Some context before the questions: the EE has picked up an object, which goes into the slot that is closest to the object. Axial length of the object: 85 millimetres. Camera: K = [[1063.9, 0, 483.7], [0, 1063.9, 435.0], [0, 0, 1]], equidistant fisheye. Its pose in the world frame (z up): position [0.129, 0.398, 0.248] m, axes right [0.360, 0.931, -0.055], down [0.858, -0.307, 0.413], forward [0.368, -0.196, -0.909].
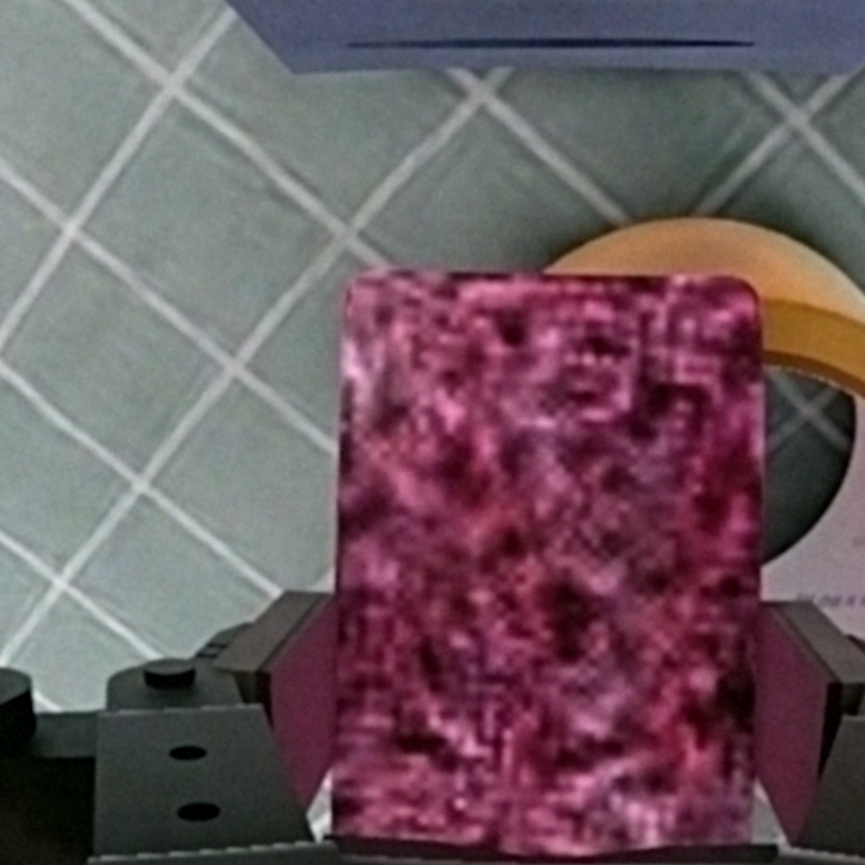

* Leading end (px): (553, 272)
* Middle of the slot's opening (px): (551, 43)
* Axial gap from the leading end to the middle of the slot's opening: 32.4 mm
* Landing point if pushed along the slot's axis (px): (551, 37)
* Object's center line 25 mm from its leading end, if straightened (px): (553, 460)

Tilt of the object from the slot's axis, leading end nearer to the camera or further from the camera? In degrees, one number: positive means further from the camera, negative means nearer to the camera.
+10

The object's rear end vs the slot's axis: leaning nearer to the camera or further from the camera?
Nearer

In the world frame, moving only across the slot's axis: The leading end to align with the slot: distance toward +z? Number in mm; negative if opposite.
-2.4

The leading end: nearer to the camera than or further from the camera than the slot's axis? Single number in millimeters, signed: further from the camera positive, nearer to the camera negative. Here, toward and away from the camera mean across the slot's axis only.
-2.6

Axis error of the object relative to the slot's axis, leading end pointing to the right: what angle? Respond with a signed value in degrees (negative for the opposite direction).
+1

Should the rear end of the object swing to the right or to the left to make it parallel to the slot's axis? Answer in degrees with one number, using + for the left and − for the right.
-1

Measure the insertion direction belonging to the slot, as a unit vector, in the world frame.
[-0.88, 0.32, -0.35]

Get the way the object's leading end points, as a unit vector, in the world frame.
[-0.81, 0.31, -0.51]
